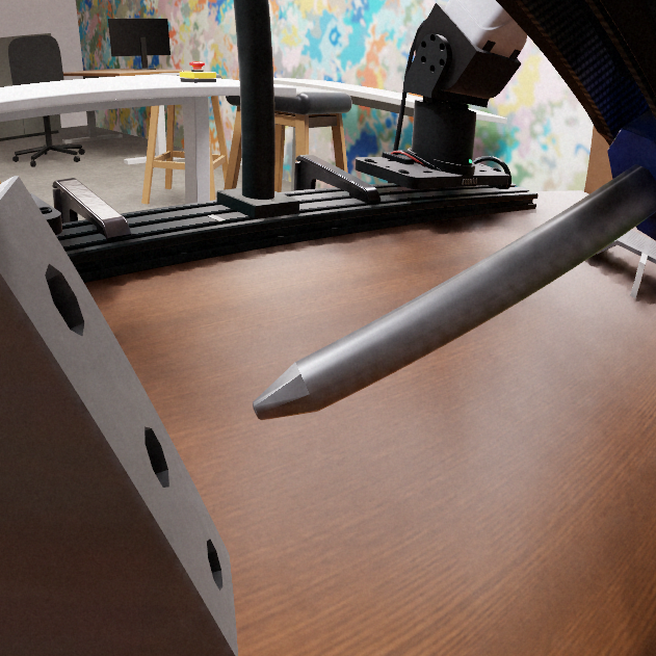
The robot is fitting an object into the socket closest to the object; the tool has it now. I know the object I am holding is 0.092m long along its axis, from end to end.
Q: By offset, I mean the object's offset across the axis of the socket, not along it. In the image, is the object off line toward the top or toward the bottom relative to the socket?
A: Toward the top
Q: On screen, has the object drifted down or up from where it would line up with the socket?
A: Up
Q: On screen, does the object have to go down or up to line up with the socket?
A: Down
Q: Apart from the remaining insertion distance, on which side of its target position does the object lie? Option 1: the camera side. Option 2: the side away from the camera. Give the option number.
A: 1
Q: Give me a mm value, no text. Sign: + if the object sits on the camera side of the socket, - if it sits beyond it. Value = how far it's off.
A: 4.1
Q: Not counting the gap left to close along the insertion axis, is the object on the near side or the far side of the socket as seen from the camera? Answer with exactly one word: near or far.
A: near
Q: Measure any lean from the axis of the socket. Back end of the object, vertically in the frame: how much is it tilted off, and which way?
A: 5°, up
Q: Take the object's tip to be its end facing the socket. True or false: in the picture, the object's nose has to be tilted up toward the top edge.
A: True
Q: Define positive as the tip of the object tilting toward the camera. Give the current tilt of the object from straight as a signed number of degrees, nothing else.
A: -4
